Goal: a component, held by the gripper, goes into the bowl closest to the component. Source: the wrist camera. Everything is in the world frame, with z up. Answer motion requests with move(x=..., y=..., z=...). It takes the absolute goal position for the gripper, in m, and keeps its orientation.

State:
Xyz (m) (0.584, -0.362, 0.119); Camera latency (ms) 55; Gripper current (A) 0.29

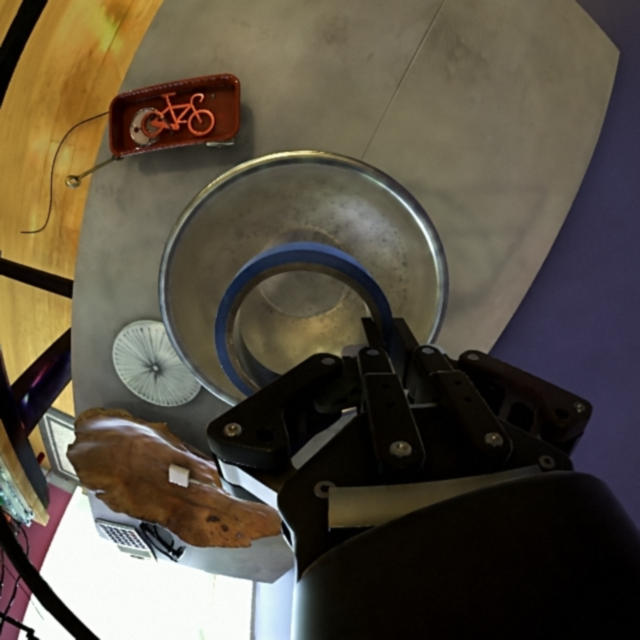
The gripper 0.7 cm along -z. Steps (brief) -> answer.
Now at (0.584, -0.362, 0.119)
Move by (0.000, 0.000, -0.007)
x: 0.584 + 0.000 = 0.584
y: -0.362 + 0.000 = -0.362
z: 0.119 - 0.007 = 0.112
=> move(x=0.584, y=-0.362, z=0.112)
